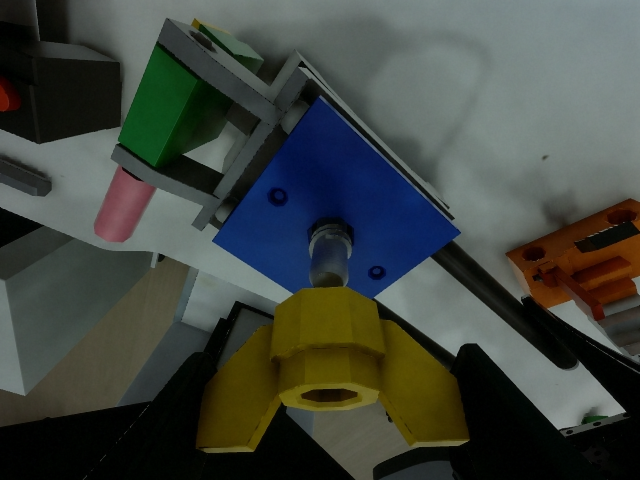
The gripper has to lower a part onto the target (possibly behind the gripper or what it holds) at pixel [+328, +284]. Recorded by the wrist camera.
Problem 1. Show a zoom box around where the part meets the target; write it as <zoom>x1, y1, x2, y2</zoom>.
<zoom>140, 200, 420, 480</zoom>
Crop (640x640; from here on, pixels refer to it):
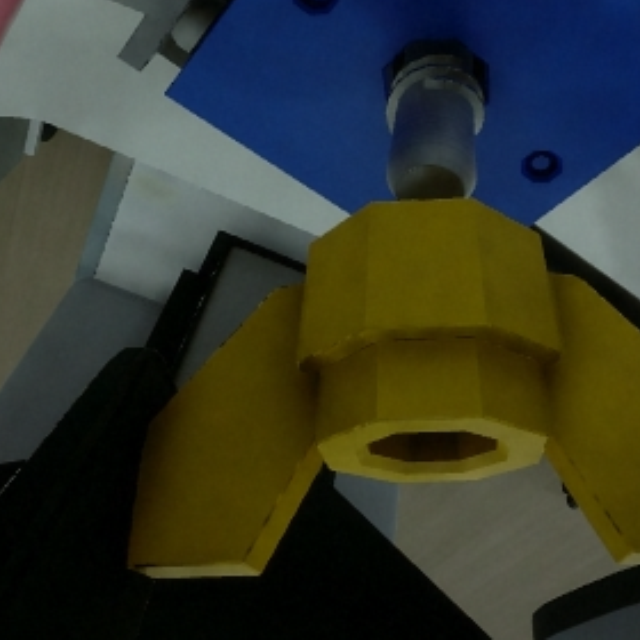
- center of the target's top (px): [429, 192]
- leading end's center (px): [425, 259]
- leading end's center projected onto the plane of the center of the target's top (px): [429, 205]
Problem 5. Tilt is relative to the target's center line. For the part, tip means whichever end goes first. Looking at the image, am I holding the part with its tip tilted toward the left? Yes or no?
Yes
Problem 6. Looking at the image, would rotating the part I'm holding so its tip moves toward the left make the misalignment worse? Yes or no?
Yes
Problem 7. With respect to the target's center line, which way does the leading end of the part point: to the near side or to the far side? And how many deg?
14° to the near side
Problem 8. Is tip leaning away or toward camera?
toward
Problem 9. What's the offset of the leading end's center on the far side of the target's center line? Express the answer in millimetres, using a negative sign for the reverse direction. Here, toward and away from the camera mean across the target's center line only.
3
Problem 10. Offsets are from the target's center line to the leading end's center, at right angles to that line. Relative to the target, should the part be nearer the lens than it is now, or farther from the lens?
Nearer
